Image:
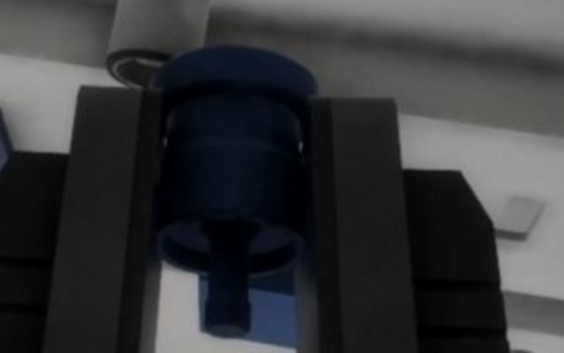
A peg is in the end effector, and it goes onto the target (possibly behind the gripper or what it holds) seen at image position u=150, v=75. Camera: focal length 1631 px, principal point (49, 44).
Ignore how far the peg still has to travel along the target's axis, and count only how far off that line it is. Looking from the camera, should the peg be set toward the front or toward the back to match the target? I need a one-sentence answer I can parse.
It should be set toward the back.

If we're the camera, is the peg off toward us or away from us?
toward us

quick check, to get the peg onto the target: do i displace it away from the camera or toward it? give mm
away from the camera, 6.1 mm

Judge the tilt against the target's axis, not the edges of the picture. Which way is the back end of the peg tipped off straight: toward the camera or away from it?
The back end is tipped toward the camera.

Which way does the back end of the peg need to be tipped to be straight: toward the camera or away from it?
The back end needs to be tipped away from the camera.

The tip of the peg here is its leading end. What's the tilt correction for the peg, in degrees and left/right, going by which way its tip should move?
6.9° right

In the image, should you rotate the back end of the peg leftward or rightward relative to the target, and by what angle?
Leftward, 6.9°

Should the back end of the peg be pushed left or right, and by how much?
Left, 6.9°

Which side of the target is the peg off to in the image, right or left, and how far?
Right, 7.3 mm

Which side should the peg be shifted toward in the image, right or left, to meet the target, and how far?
Left, 7.3 mm

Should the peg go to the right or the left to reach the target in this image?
The left
